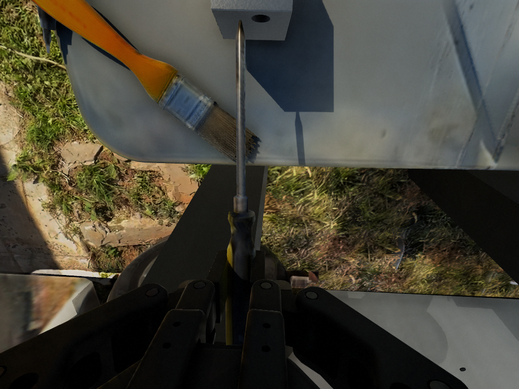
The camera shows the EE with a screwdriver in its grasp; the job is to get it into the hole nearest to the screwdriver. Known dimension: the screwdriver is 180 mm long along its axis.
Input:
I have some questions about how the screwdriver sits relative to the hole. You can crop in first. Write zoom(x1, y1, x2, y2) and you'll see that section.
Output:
zoom(190, 0, 300, 110)
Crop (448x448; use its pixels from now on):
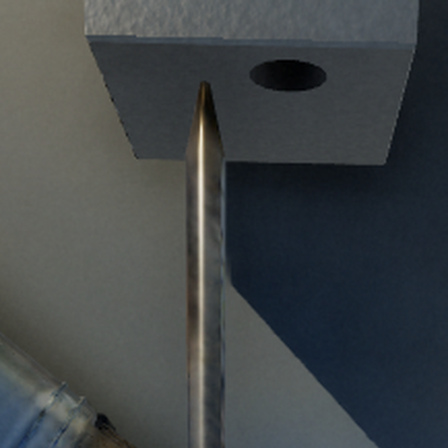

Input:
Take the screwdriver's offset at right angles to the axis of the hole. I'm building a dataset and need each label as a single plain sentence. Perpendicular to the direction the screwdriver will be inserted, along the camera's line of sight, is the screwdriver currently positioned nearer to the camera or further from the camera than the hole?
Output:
It is positioned nearer to the camera.

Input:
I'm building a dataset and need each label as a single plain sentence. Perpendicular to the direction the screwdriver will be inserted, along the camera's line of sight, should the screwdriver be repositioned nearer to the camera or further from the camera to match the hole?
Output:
It should be repositioned further from the camera.

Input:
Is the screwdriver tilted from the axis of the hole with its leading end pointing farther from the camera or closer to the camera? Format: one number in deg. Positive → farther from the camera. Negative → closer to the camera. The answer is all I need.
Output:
1.4

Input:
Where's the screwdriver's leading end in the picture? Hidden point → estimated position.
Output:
(205, 83)

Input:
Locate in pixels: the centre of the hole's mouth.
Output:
(288, 76)

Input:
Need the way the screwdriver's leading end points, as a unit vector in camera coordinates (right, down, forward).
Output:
[0.02, -0.98, -0.21]

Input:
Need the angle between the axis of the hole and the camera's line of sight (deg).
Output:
70.3°

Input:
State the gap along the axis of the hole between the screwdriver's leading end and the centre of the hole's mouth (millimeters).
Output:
2 mm

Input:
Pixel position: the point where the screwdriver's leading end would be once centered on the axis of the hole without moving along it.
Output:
(287, 96)

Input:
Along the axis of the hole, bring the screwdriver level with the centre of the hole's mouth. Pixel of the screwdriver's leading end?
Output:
(205, 63)
